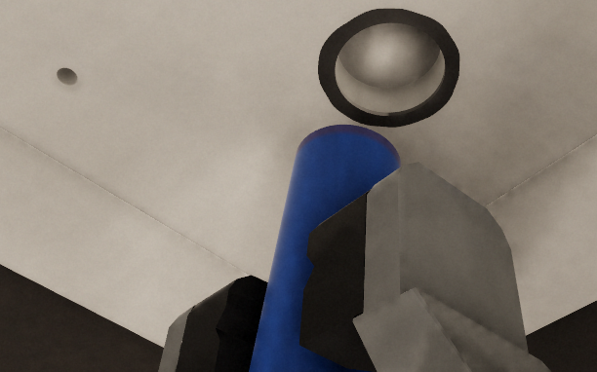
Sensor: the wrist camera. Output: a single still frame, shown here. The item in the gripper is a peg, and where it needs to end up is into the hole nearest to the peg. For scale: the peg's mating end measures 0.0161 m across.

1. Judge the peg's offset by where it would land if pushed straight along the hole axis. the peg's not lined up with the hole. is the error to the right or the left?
to the left
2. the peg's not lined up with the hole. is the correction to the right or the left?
to the right
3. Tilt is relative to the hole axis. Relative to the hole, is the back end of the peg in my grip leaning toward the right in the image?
No
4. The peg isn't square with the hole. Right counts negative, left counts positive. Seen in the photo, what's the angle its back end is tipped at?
4°
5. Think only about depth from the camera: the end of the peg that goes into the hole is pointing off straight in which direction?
Toward the camera
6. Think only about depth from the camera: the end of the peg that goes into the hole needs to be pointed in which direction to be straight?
Away from the camera
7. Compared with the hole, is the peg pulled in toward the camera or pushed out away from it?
Pushed out
